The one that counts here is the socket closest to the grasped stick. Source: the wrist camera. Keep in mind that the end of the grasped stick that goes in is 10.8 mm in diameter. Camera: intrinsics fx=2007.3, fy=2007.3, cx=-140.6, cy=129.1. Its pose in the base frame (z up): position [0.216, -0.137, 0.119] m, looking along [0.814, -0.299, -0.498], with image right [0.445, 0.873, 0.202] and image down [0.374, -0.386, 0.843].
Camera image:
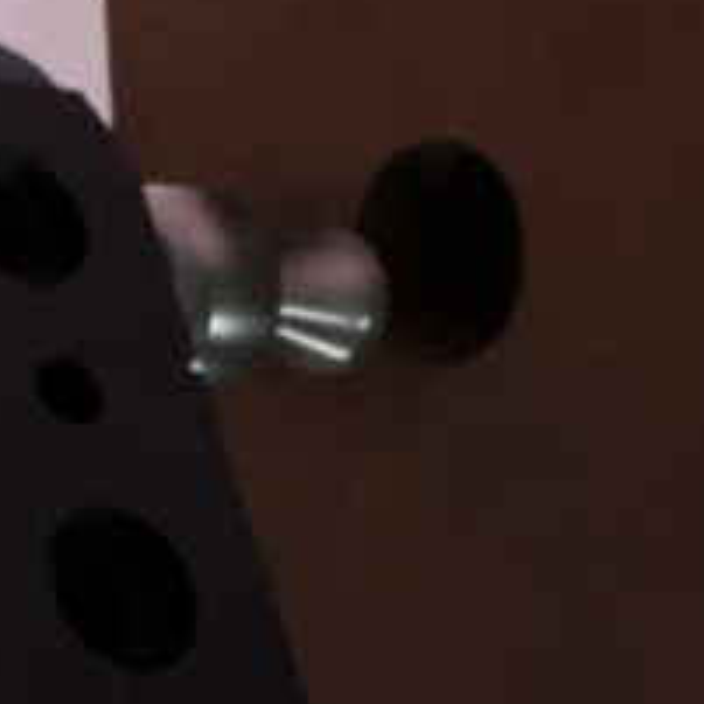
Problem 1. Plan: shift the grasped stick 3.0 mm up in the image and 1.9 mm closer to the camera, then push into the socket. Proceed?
Yes. It's already straight, so go ahead.

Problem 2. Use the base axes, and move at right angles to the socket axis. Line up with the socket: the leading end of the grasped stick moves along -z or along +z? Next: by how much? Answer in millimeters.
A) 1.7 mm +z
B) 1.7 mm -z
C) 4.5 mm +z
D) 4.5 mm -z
B

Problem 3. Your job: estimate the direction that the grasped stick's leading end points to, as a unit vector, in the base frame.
[0.82, 0.57, -0.01]

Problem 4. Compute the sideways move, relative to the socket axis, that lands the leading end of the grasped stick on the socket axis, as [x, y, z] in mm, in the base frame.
[-1.9, 2.5, -1.7]

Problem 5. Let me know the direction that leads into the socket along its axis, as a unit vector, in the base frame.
[0.80, 0.60, 0.00]
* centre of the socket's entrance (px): [433, 253]
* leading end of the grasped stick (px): [348, 300]
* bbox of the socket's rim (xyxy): [352, 137, 522, 370]
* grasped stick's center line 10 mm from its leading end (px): [219, 294]
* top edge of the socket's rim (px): [436, 136]
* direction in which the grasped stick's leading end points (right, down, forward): [0.86, 0.08, 0.50]
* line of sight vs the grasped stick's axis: 46 degrees
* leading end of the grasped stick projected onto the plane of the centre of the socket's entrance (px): [409, 302]
